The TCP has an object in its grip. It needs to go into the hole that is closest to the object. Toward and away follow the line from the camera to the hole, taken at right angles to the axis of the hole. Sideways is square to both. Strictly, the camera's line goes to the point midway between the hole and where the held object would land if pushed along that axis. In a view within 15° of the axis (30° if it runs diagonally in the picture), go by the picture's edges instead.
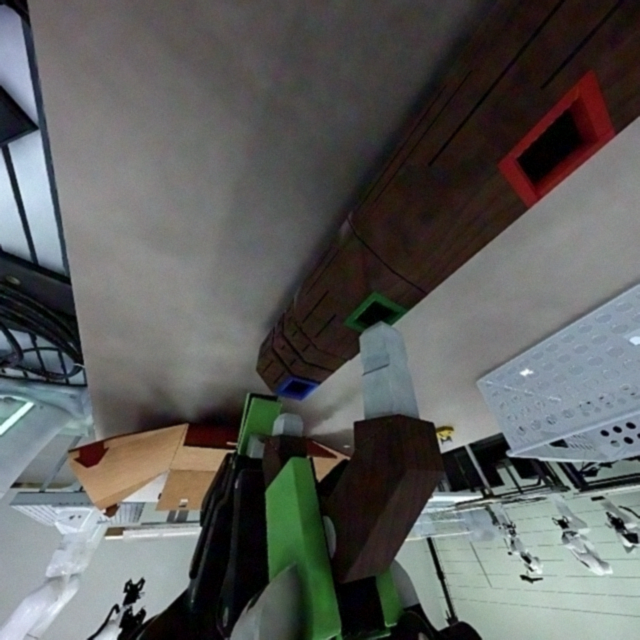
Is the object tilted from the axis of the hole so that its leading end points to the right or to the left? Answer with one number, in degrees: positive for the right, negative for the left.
11
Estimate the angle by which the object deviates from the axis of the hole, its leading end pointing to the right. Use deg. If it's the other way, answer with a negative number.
11
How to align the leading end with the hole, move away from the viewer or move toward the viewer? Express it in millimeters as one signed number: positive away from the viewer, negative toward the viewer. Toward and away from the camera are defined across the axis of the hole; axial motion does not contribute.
4
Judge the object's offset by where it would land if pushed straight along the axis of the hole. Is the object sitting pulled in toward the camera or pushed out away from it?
Pulled in toward the camera, 4 mm.
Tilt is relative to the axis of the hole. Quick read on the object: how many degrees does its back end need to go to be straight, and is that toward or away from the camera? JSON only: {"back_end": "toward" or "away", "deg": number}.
{"back_end": "toward", "deg": 8}
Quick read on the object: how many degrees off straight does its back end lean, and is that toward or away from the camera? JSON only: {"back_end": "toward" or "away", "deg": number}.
{"back_end": "away", "deg": 8}
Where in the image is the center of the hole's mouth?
(375, 317)
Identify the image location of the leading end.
(379, 329)
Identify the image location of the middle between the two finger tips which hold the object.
(311, 476)
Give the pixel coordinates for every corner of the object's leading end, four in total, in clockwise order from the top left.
(361, 329), (380, 318), (398, 328), (379, 337)
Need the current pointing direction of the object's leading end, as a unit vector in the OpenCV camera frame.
[0.05, -0.82, 0.57]
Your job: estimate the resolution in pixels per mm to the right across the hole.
2.3
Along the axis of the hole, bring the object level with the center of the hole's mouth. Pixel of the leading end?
(373, 311)
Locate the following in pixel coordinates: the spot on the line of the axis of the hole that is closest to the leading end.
(381, 335)
